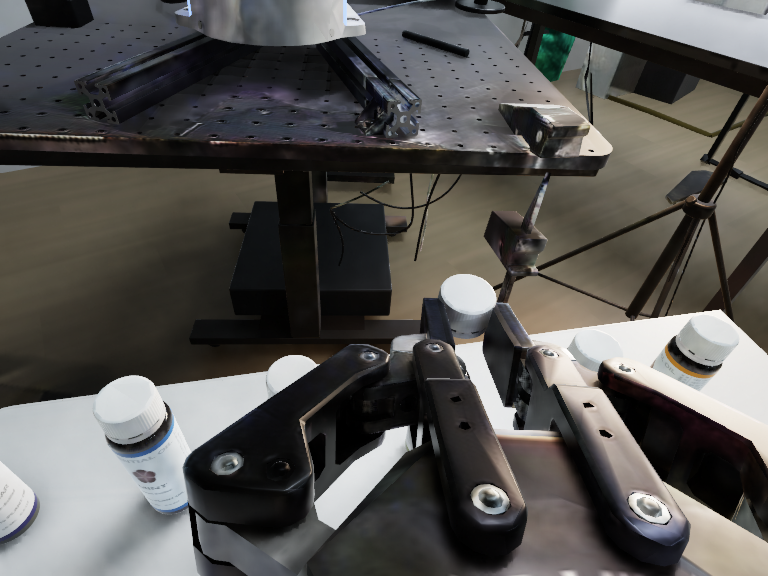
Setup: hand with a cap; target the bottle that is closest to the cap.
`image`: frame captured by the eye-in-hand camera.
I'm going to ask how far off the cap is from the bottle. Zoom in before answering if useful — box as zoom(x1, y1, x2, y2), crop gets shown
zoom(360, 240, 510, 390)
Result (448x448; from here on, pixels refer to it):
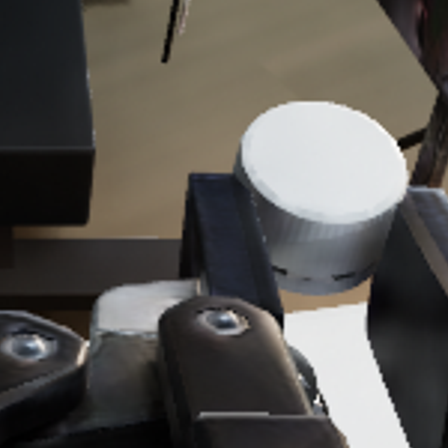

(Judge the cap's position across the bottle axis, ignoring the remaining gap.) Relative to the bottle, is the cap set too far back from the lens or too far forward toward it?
Too far back from the lens, 2.4 mm.

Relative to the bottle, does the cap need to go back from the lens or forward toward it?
Forward toward the lens, 2.4 mm.

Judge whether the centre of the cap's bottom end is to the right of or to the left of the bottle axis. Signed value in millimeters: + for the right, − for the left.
0.4

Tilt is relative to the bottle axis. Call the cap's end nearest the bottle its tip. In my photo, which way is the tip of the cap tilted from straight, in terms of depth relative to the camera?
Away from the camera

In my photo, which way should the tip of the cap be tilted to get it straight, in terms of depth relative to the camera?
Toward the camera
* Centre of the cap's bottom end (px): (303, 230)
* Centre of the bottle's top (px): (262, 378)
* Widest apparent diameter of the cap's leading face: 167 px
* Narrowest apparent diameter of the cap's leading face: 123 px
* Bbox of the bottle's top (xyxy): [206, 334, 317, 425]
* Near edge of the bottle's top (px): (250, 422)
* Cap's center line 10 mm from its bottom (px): (318, 179)
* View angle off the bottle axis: 39 deg
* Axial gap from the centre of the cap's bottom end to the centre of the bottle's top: 28.7 mm
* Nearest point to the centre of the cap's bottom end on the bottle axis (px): (297, 241)
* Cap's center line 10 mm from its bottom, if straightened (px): (318, 175)
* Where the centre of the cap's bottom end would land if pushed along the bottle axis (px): (268, 366)
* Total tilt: 4 deg
